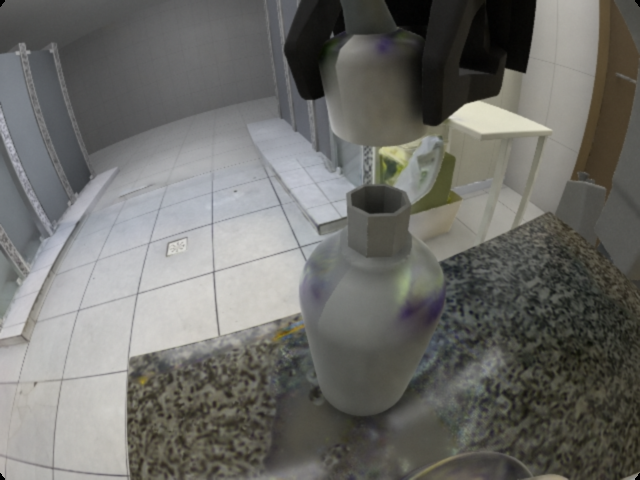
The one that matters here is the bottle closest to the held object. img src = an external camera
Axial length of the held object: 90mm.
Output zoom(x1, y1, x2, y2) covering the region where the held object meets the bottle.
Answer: zoom(170, 10, 460, 300)
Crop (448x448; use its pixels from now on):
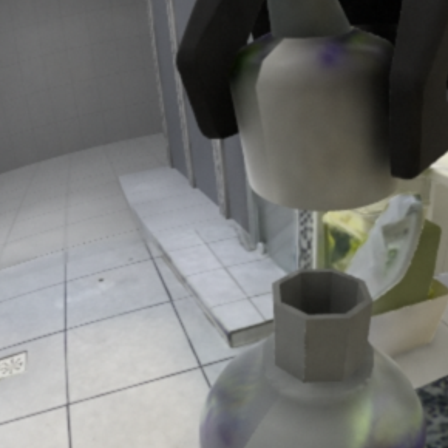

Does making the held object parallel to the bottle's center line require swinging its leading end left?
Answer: Yes
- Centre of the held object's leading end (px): (325, 169)
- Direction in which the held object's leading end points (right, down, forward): [0.18, 0.60, 0.78]
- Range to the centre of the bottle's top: 8.1 cm

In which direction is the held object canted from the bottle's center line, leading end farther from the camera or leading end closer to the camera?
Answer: Farther

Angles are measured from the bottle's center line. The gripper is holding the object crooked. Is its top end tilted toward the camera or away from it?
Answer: toward
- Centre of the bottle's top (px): (321, 291)
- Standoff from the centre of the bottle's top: 2.42 cm
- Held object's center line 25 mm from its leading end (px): (310, 16)
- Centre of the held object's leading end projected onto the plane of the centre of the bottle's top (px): (322, 296)

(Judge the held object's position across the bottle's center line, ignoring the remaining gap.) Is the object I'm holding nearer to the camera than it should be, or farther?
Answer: It's nearer than it should be.

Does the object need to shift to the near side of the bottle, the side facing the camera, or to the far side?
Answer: far
